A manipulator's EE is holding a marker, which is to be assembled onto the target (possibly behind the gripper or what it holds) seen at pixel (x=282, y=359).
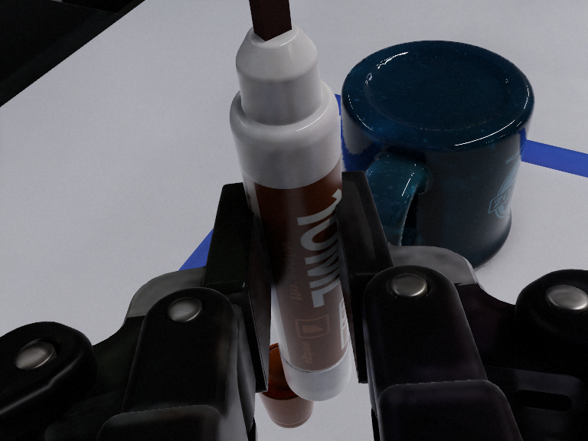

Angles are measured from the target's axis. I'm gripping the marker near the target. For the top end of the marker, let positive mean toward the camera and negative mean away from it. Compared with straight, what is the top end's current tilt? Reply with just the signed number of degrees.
4
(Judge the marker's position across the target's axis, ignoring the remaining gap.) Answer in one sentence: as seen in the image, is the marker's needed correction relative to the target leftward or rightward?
Its needed correction is leftward.
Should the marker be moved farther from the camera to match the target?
Yes
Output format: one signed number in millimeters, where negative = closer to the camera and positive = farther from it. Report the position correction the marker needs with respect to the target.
7.1
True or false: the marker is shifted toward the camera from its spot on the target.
True
